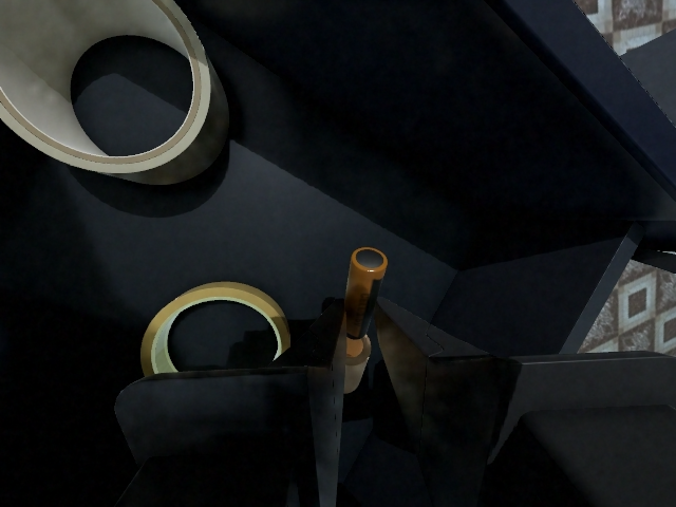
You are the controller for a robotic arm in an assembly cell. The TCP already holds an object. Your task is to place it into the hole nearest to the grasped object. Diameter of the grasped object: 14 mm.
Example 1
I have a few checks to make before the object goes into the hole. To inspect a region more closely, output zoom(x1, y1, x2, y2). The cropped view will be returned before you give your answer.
zoom(280, 270, 430, 420)
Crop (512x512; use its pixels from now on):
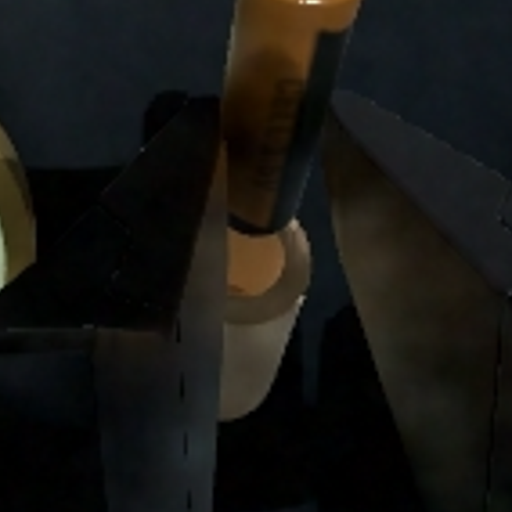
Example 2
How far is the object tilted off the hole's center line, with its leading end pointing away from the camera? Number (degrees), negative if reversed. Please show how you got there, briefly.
If it were straight, the object would be seen about 29° from end-on
It's seen about 32° from end-on
Its tail end leans 32 - 29 = 3° away from the camera, so its leading end points toward the camera
Final answer: -3
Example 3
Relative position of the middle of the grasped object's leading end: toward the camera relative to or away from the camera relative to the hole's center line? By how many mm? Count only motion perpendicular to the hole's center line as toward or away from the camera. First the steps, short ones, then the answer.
Leading end at [252, 199], hole at [241, 253]
Gap along the axis ≈ 21.7 mm
Pushed straight in, it lands at [239, 262]
Its miss has a component of 9.7 px toward the camera
Scale that way ≈ 5.53 px/mm
Offset = 9.7 / 5.53 = 1.8 mm
Final answer: toward, 1.8 mm
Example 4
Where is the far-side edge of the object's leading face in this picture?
[260, 162]
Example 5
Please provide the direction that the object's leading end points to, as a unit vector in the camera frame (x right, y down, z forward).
[-0.07, 0.76, 0.65]
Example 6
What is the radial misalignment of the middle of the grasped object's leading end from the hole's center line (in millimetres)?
1.7 mm
